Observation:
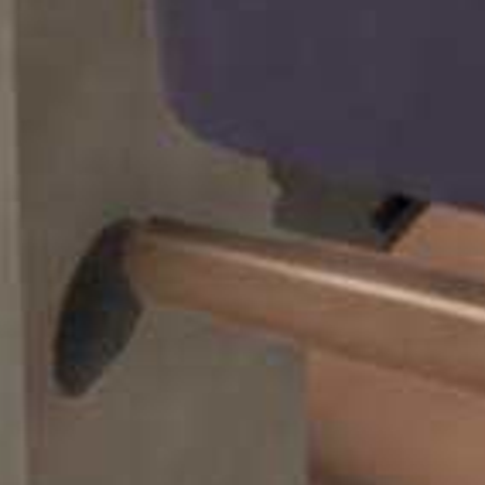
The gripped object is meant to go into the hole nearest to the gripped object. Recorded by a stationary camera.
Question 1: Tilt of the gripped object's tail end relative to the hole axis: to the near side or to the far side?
Near side
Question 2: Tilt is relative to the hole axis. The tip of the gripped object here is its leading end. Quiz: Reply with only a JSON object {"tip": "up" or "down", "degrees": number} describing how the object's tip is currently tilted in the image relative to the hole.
{"tip": "down", "degrees": 6}
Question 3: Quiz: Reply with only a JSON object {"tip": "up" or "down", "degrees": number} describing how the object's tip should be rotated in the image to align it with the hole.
{"tip": "up", "degrees": 6}
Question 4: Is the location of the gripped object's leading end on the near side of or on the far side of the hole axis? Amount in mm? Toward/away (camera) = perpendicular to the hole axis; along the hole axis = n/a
4 mm to the near side
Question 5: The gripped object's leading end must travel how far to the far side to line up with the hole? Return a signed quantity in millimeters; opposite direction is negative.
4
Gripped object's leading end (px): [131, 253]
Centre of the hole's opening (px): [103, 305]
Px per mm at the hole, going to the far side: 5.8
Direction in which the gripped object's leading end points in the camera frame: [-0.86, -0.21, 0.47]
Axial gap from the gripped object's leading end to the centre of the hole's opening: 2 mm
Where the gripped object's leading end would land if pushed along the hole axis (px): [103, 242]
